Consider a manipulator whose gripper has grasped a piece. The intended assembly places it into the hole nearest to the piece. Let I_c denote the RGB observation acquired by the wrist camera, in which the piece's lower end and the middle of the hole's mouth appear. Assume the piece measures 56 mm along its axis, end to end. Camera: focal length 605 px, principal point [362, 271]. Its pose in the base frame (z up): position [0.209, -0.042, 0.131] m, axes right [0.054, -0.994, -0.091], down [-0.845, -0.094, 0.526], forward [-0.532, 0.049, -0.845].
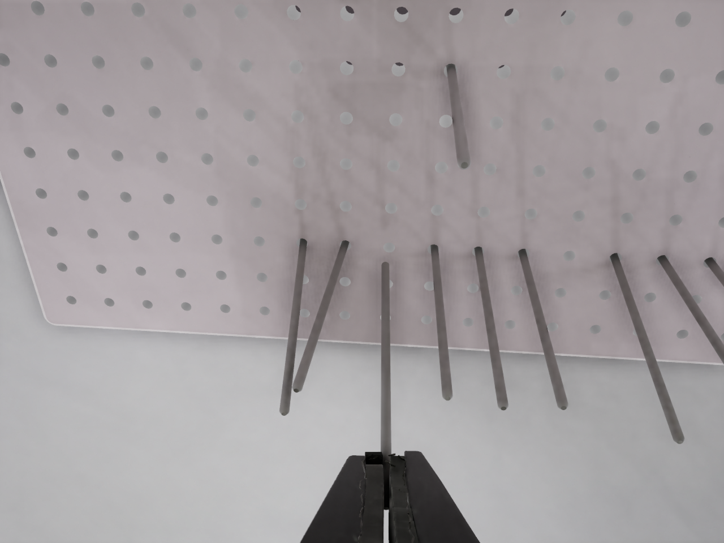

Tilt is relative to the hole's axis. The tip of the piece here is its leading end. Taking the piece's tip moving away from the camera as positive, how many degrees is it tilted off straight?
-9°

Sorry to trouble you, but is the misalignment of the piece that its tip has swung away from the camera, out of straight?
No

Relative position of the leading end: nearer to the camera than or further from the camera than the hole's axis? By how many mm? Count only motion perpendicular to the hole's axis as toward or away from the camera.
0 mm

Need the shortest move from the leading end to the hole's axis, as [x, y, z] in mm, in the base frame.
[0.0, -0.4, 0.0]

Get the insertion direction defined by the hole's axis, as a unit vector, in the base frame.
[0.00, 0.00, -1.00]

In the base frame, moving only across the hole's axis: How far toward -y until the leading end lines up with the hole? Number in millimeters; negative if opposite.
0

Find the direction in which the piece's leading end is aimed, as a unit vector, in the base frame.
[0.15, 0.07, -0.99]

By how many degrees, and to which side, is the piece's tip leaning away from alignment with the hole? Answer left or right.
4 degrees, left

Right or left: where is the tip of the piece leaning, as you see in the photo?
left
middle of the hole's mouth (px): [389, 247]
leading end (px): [385, 263]
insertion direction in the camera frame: [0.09, -0.53, 0.85]
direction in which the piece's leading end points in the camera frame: [0.03, -0.66, 0.76]
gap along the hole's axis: 7 mm
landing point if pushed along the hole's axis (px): [387, 247]
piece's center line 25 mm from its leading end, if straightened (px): [377, 334]
